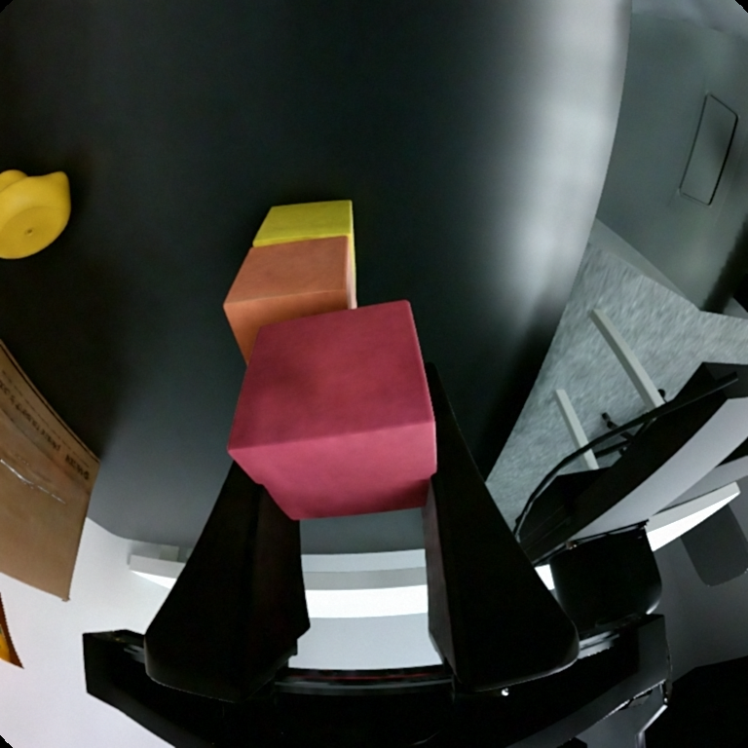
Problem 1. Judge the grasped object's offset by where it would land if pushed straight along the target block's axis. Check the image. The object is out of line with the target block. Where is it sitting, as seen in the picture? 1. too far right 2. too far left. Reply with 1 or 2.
1
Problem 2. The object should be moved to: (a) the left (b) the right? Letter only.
a
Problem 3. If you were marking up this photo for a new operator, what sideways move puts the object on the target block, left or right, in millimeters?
Left, 14.7 mm
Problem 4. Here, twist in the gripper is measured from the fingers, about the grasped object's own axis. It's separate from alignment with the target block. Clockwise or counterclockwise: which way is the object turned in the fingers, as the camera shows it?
counterclockwise
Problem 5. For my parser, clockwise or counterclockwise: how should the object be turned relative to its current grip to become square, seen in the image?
clockwise
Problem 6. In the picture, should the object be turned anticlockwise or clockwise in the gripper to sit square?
clockwise
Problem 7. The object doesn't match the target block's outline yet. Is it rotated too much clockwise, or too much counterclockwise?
It's rotated too much counterclockwise.
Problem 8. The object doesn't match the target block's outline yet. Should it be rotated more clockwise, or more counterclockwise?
It should be rotated more clockwise.
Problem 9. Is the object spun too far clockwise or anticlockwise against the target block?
anticlockwise
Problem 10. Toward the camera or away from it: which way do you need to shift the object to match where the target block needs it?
Away
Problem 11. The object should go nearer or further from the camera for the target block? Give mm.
Further, 5.7 mm.
